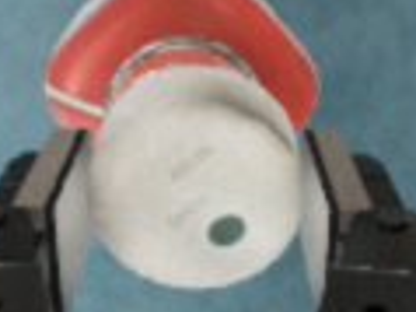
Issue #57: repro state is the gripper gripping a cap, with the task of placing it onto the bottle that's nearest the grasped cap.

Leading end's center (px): x=197, y=159
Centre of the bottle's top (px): x=187, y=140
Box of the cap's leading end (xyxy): [96, 64, 297, 244]
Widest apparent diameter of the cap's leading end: 201 px
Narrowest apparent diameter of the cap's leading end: 178 px
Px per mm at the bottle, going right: 4.7
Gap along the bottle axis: 11.3 mm
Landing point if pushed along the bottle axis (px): x=194, y=141
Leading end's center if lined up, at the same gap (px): x=189, y=158
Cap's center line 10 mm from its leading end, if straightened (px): x=199, y=176

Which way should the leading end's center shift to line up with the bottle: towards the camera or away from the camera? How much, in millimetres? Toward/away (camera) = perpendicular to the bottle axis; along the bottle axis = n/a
0.4 mm towards

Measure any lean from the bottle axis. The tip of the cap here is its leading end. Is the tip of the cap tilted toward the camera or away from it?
toward

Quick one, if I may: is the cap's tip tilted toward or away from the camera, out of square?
Toward

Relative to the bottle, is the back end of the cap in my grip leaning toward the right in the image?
No

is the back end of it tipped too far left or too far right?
left
